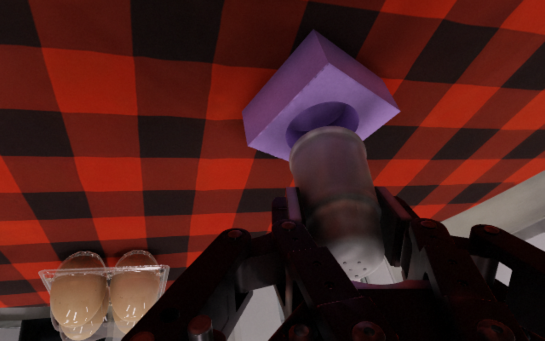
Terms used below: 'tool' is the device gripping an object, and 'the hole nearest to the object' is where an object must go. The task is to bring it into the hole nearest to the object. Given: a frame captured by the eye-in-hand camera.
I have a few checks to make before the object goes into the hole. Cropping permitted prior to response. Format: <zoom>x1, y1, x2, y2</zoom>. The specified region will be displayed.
<zoom>190, 81, 450, 341</zoom>
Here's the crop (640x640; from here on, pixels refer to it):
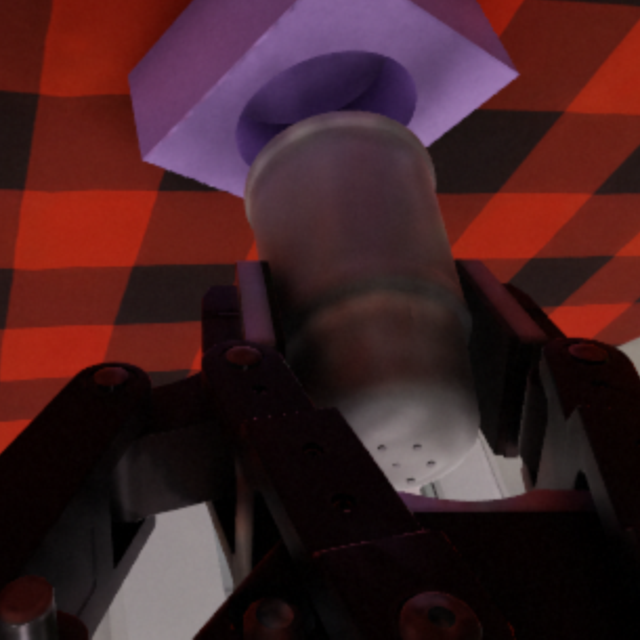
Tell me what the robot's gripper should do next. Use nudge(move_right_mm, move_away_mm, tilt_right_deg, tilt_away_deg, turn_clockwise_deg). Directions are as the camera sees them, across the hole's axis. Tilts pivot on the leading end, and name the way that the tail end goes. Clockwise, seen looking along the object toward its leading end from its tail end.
nudge(2.6, -3.8, 4, 16, 0)
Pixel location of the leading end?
(337, 188)
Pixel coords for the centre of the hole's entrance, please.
(326, 122)
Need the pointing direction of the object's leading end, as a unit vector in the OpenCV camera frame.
[-0.01, -0.64, 0.76]
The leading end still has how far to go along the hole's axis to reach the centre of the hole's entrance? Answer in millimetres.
16.5 mm
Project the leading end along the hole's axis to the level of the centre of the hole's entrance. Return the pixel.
(319, 135)
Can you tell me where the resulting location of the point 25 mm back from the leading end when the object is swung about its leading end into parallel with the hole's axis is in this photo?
(369, 279)
